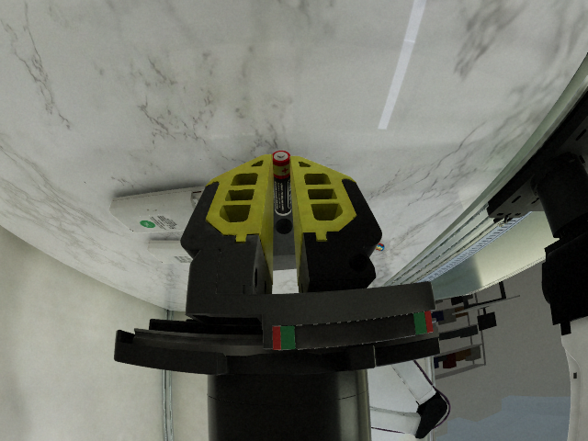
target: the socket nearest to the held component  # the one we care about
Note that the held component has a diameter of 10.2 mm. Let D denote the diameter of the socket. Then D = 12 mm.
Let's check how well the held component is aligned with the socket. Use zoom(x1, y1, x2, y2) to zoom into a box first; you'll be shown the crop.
zoom(250, 160, 350, 260)
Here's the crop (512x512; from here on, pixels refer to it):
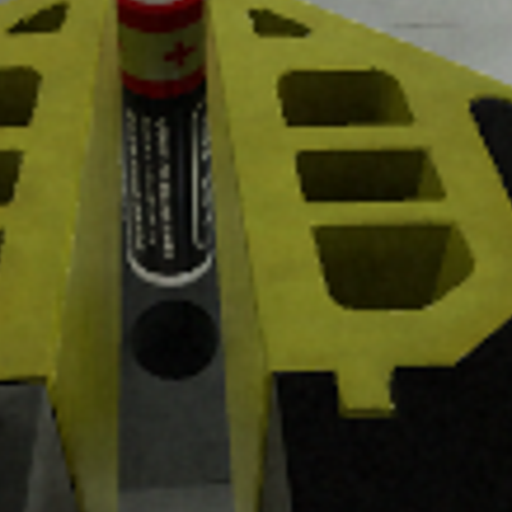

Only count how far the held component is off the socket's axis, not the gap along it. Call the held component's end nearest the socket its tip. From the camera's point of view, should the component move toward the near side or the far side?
Toward the near side.

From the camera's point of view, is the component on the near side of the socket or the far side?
The far side.

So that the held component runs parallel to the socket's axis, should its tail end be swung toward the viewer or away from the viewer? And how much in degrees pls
10 degrees toward

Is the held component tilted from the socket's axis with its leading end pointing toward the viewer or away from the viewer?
Toward

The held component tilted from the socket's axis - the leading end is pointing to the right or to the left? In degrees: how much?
1 degree left

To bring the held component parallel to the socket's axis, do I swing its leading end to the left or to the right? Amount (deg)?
1 degree right

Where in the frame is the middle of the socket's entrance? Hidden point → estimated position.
(174, 339)

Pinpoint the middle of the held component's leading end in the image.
(171, 258)

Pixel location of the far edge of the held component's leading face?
(168, 226)

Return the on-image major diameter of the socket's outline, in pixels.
90

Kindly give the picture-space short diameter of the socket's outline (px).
80

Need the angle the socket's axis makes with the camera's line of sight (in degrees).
26

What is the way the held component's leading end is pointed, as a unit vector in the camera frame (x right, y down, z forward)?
[0.00, 0.60, 0.80]

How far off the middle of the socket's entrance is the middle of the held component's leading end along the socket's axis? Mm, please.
18.8 mm

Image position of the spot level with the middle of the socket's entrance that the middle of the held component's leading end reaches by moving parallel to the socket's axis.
(176, 326)
